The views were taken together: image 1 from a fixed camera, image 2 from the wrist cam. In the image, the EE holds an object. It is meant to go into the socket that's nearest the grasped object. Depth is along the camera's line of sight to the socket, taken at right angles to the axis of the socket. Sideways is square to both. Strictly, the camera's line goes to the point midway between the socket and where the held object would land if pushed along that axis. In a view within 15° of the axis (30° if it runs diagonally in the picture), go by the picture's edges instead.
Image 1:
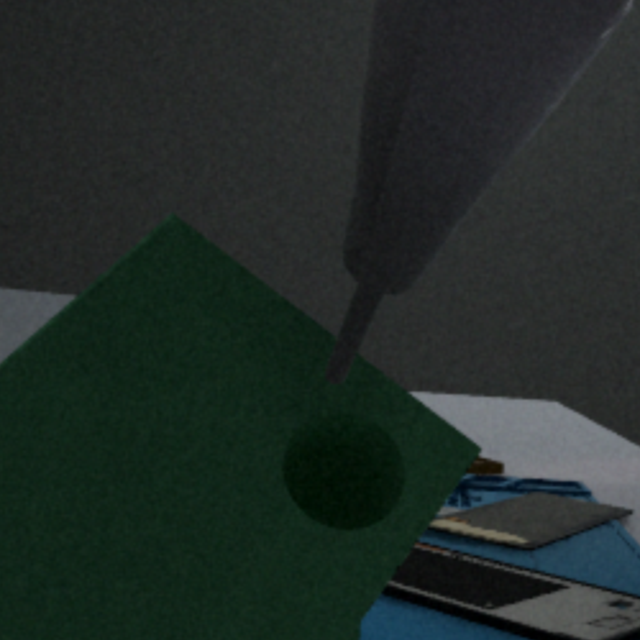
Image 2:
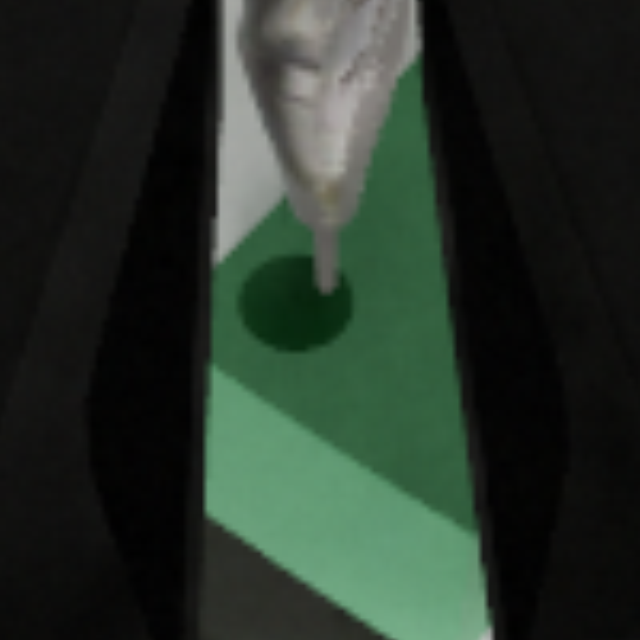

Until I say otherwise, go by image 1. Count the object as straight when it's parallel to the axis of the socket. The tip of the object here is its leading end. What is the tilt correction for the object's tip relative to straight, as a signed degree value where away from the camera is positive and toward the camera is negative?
+3°
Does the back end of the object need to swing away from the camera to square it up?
No
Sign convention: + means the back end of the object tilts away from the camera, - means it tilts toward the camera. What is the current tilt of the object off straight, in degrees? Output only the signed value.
+3
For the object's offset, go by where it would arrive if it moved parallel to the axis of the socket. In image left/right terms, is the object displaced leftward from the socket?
Yes
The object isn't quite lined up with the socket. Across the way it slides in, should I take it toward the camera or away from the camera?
toward
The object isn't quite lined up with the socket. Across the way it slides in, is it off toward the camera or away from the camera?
away
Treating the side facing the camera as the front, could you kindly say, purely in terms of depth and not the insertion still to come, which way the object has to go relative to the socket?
Toward the front
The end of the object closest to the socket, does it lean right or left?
It leans right.
